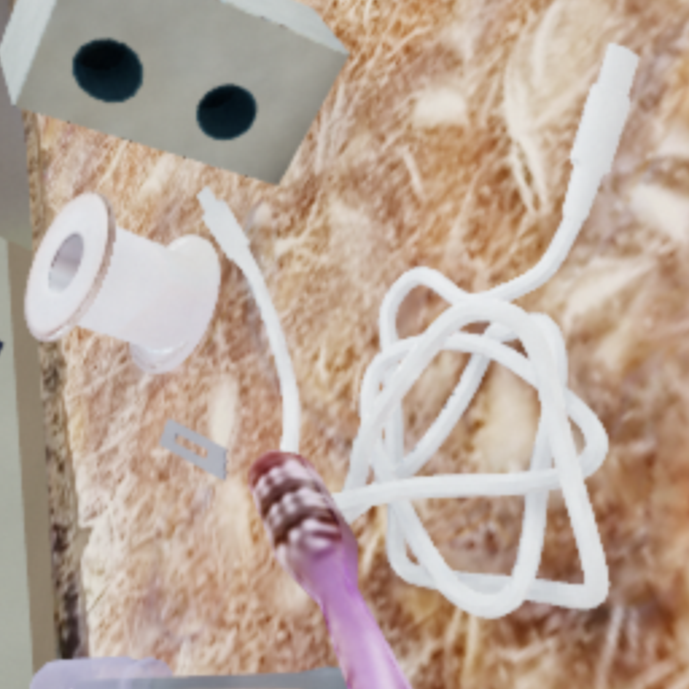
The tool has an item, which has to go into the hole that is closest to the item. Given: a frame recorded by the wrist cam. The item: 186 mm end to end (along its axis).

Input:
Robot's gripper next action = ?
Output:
Swing the item's back end 14° to the far side, pivoting on its leading end. Move the item 3.8 mm to the near side. Then guide it straight in.
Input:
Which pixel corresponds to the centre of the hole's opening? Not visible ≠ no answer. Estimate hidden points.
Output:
(108, 71)
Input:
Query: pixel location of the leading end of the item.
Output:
(277, 464)
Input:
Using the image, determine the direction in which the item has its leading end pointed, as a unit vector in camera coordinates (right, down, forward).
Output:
[-0.38, -0.43, 0.82]
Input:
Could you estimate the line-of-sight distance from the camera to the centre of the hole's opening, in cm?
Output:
30.8 cm
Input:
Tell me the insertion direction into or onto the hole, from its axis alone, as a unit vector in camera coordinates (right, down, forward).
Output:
[-0.42, -0.62, 0.66]
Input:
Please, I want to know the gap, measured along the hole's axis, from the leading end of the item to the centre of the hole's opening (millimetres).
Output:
155.3 mm
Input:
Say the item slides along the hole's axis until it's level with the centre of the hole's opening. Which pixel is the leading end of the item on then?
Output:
(111, 83)
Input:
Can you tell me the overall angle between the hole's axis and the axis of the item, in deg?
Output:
14°
